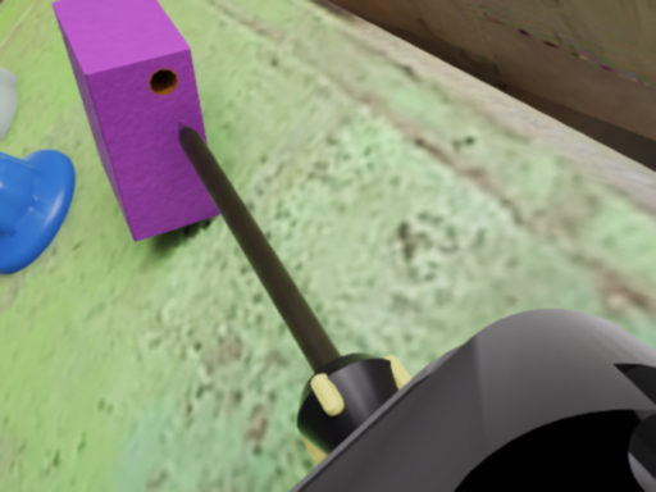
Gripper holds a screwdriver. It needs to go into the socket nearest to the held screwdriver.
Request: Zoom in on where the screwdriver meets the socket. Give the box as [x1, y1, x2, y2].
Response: [100, 10, 290, 200]
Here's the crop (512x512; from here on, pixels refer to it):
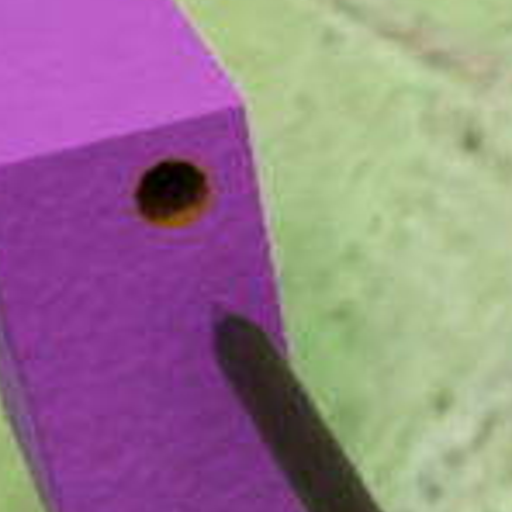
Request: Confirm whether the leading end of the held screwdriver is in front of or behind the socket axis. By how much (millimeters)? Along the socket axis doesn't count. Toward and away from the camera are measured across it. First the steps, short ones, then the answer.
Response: Leading end at (211, 298), socket at (172, 193)
Gap along the axis ≈ 7.0 mm
Pushed straight in, it lands at (191, 264)
Its miss has a component of 70.8 px away from the viewer
Scale that way ≈ 8.75 px/mm
Offset = 70.8 / 8.75 = 8.1 mm
Final answer: behind, 8.1 mm
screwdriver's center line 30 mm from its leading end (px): (311, 462)
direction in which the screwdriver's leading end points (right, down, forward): [-0.44, -0.60, 0.67]
